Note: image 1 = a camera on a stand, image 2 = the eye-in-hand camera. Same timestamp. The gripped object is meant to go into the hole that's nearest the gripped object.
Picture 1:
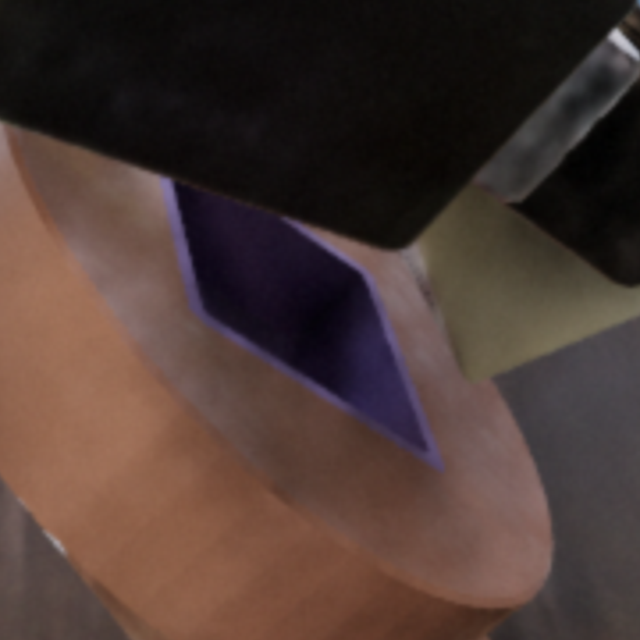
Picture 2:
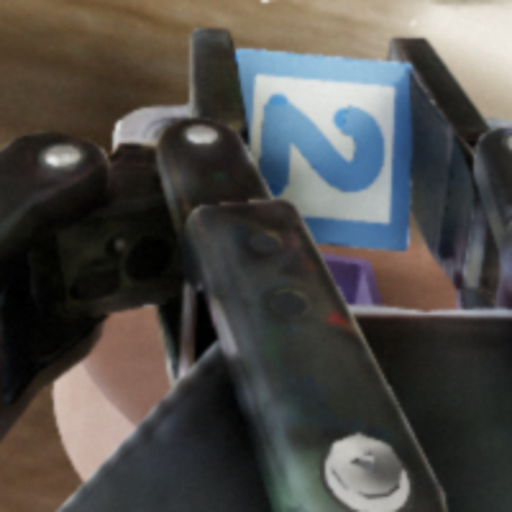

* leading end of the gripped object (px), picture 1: (387, 200)
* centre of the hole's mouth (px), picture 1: (292, 291)
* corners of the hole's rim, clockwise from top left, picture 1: (158, 134), (363, 274), (432, 457), (203, 312)
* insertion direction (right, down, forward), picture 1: [-0.66, 0.67, 0.34]
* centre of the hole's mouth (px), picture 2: (289, 307)
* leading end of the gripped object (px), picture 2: (301, 236)
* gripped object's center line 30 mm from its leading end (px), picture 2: (311, 64)
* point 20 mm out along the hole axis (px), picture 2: (308, 209)
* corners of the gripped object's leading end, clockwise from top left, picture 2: (210, 221), (366, 235), (410, 253), (221, 237)
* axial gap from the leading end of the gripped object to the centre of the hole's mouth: 14.6 mm
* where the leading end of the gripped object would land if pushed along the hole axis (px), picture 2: (287, 306)
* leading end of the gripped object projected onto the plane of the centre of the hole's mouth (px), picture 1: (292, 290)

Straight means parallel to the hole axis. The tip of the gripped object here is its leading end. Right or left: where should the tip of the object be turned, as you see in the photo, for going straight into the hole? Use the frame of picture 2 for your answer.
left

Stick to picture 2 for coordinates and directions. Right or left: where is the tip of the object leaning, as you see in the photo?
right

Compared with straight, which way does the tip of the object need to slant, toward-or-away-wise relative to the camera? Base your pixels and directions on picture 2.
Away from the camera

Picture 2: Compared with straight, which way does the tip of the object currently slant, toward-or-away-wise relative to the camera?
Toward the camera

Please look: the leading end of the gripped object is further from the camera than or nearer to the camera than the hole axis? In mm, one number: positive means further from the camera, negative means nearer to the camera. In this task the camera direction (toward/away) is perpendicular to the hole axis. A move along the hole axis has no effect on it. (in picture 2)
+0.1
